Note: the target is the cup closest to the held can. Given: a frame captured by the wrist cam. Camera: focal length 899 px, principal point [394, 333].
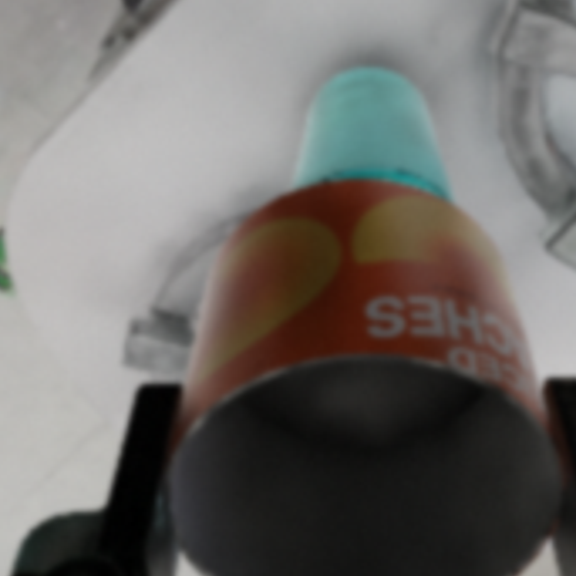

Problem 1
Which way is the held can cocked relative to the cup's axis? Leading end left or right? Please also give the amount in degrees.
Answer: Left, 1 deg
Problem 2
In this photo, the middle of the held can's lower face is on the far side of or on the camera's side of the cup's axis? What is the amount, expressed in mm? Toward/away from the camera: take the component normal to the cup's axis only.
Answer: Camera's side, 12.9 mm
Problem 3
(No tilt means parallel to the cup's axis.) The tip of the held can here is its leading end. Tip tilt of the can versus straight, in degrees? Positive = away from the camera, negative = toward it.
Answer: +4°
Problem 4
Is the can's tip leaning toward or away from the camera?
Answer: It's leaning away from the camera.
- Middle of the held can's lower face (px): [359, 313]
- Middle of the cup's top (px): [373, 250]
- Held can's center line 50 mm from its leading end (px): [365, 486]
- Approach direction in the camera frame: [-0.04, -0.65, 0.76]
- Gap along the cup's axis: 41.0 mm
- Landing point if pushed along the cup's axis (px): [358, 207]
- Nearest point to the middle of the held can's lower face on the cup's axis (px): [376, 357]
